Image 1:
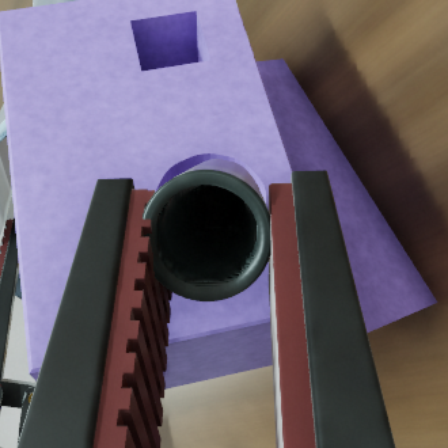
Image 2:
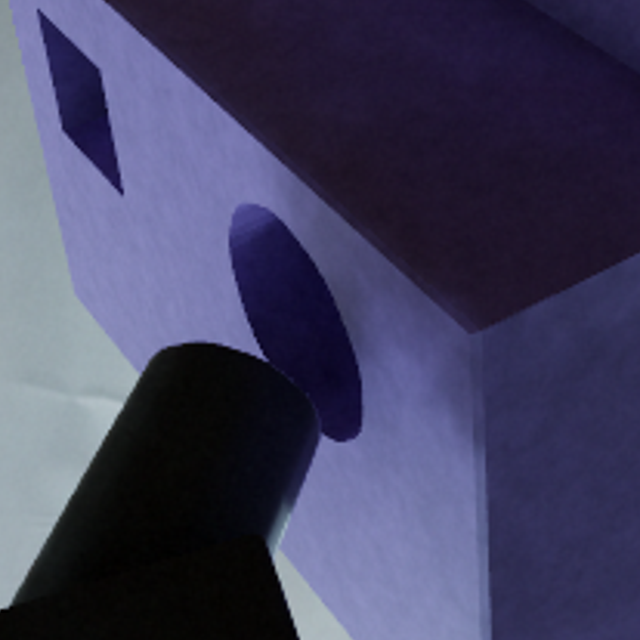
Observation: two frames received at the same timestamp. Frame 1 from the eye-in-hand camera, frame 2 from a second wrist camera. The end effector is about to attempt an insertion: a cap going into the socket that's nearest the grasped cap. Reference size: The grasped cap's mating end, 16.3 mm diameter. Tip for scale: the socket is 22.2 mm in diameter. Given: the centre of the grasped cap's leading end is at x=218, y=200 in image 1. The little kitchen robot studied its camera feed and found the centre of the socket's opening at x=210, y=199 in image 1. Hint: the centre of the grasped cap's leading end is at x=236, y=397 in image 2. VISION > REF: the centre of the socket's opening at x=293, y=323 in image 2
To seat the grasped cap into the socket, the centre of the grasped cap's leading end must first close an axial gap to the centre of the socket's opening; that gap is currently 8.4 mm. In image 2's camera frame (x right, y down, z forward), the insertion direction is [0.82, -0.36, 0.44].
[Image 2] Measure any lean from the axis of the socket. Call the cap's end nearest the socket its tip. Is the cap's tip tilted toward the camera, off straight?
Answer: No.
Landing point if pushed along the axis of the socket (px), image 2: x=326, y=354
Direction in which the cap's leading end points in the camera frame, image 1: [0.03, -0.19, 0.98]
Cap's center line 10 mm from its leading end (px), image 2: x=186, y=501
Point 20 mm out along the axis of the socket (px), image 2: x=76, y=423
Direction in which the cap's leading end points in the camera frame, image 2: [0.30, -0.71, 0.64]
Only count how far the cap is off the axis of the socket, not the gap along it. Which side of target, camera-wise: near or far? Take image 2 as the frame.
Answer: Near.
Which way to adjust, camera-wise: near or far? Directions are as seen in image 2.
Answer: Far.
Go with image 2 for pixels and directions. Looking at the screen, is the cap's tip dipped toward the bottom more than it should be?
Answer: No
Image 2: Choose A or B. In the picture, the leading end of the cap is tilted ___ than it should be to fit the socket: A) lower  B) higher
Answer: B
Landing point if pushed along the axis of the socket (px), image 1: x=218, y=222
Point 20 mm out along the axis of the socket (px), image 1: x=210, y=138
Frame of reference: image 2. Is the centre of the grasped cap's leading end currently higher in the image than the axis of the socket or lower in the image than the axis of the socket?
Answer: Lower
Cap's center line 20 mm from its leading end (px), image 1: x=213, y=216
